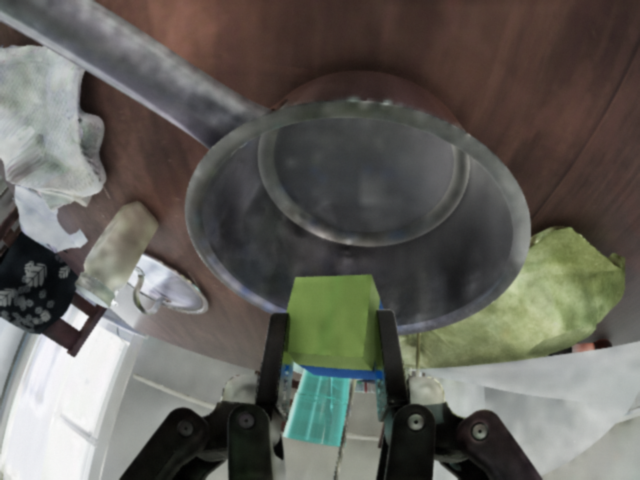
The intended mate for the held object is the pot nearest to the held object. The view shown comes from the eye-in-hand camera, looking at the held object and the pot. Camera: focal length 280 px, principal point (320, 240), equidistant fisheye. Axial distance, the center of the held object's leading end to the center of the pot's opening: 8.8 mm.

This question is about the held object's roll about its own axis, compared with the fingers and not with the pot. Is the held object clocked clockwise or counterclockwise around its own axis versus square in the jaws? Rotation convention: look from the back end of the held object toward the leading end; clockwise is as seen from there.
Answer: counterclockwise
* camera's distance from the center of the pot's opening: 12.4 cm
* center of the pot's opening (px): (351, 274)
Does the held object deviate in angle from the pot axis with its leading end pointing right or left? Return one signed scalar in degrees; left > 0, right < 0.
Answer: -1
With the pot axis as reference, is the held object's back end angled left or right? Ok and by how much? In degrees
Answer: left, 1 deg
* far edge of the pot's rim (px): (343, 332)
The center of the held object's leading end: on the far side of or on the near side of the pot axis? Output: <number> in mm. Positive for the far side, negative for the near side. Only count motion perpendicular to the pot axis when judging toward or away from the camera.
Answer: 8
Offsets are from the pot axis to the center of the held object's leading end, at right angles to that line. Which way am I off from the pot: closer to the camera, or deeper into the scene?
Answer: Deeper into the scene.
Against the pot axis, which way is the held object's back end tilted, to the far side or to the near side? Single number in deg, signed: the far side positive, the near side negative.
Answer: 1
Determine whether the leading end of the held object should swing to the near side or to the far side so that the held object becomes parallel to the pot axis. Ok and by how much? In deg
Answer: far side, 1 deg
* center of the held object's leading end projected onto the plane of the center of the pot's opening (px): (347, 283)
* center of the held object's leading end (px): (345, 299)
